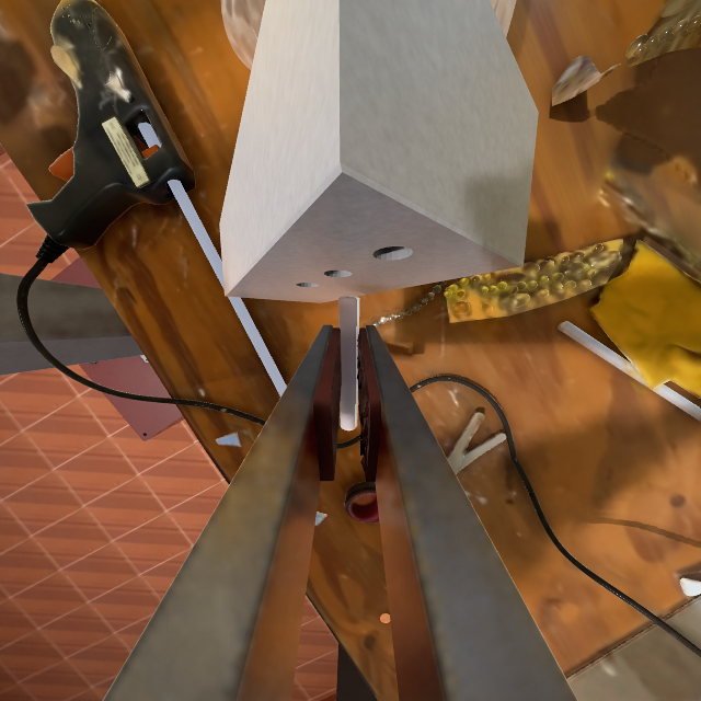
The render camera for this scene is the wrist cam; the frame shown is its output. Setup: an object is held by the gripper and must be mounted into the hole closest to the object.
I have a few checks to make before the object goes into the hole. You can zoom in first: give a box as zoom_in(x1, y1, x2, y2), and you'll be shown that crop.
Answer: zoom_in(270, 230, 420, 380)
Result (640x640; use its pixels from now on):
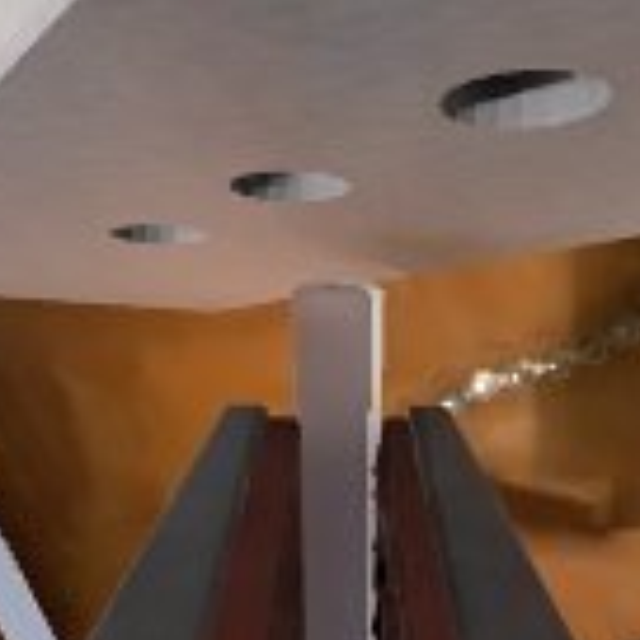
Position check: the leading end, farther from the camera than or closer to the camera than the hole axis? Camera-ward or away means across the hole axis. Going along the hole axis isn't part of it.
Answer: farther
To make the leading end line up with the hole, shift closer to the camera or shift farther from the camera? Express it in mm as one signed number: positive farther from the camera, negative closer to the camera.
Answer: -3.1
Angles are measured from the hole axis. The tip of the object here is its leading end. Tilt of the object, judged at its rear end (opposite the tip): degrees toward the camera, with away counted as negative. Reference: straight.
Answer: -12°
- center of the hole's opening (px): (290, 187)
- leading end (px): (337, 285)
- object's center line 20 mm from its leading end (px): (337, 519)
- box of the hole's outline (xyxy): [229, 171, 351, 201]
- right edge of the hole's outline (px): (351, 187)
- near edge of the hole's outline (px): (288, 171)
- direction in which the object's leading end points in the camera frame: [0.00, -0.95, -0.32]
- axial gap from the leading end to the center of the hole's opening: 6.8 mm
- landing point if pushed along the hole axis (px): (337, 197)
